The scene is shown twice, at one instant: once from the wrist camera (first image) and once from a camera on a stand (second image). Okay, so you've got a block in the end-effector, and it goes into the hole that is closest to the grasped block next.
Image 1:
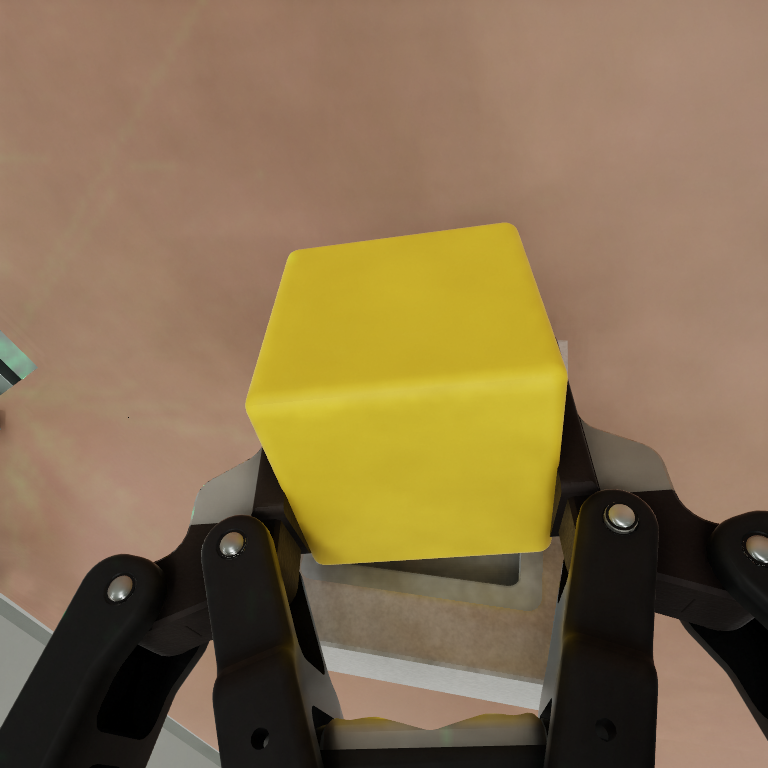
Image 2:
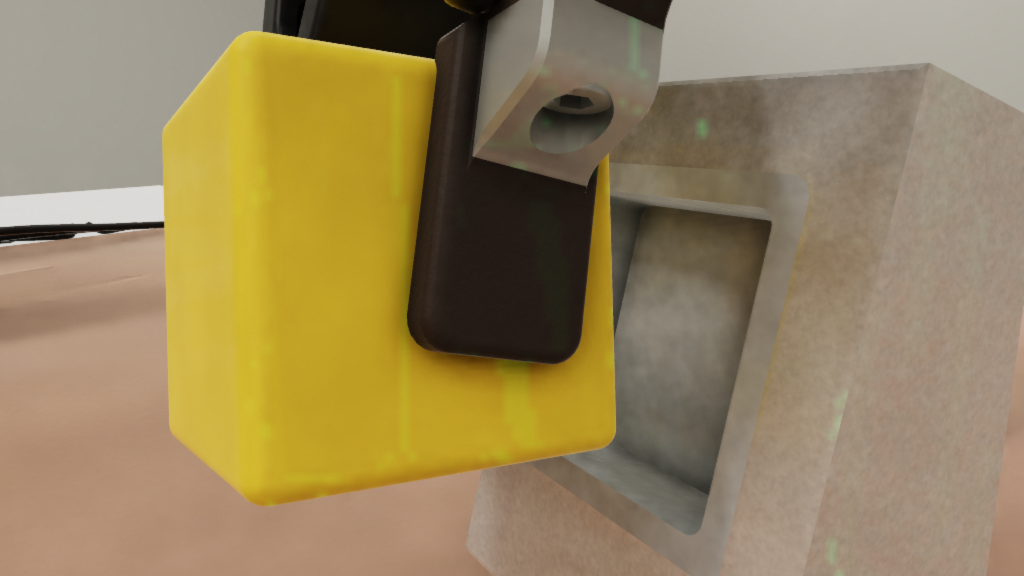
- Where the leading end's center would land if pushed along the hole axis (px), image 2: (627,290)
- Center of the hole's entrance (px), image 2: (625,338)
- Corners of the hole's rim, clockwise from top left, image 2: (571,186), (775,209), (697,542), (520,429)
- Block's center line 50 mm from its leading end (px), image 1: (398,298)

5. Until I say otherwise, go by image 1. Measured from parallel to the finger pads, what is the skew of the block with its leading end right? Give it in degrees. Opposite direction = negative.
1
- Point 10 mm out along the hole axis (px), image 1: (426,466)
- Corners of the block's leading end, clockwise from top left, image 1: (335,406), (513,389), (551,554), (316,569)
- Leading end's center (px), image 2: (519,272)

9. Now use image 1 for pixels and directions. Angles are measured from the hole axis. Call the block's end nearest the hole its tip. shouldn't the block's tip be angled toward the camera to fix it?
no
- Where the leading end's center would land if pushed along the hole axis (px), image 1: (434,512)
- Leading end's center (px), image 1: (426,469)

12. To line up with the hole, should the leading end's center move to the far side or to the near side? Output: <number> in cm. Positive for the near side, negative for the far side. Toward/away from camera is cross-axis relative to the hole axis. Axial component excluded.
-0.88

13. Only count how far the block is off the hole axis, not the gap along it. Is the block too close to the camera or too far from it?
Too close

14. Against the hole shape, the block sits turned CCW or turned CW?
CCW

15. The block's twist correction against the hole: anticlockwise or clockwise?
The twist correction is clockwise.

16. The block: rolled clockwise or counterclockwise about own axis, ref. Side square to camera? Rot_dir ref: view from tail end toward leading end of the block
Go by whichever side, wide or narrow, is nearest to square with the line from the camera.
Clockwise
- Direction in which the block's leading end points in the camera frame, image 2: [0.84, -0.02, 0.54]
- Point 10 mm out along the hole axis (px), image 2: (582,333)
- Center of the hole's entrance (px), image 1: (430,483)
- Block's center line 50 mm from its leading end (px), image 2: (197,275)
